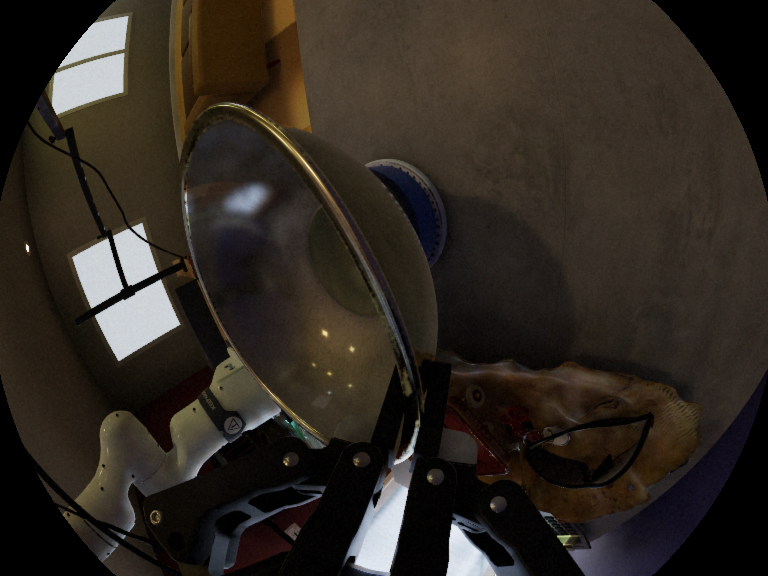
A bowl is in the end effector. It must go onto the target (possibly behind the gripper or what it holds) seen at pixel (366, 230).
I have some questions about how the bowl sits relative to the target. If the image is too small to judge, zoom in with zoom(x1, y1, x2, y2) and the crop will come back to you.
zoom(170, 20, 560, 410)
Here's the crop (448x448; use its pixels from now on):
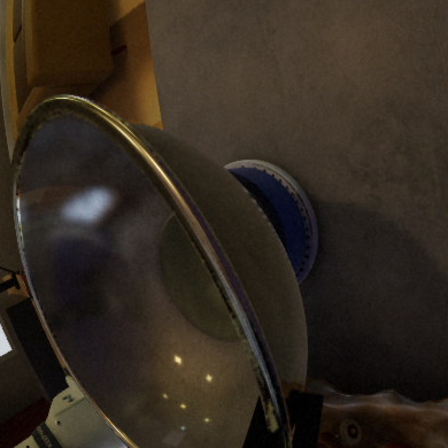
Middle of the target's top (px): (225, 241)
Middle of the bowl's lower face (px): (205, 278)
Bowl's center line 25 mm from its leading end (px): (173, 295)
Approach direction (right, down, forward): [0.61, -0.42, 0.68]
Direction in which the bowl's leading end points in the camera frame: [0.60, -0.43, 0.68]
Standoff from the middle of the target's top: 35.4 mm
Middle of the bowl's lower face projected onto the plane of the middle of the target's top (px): (243, 259)
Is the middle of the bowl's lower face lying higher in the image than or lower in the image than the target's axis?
Lower
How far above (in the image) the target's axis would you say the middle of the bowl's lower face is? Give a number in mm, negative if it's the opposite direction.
-15.4
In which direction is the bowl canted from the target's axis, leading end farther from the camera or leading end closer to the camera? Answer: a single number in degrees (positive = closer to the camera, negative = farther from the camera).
0
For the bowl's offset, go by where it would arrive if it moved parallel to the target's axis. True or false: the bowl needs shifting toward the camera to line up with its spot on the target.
False
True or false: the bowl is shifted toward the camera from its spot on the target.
True
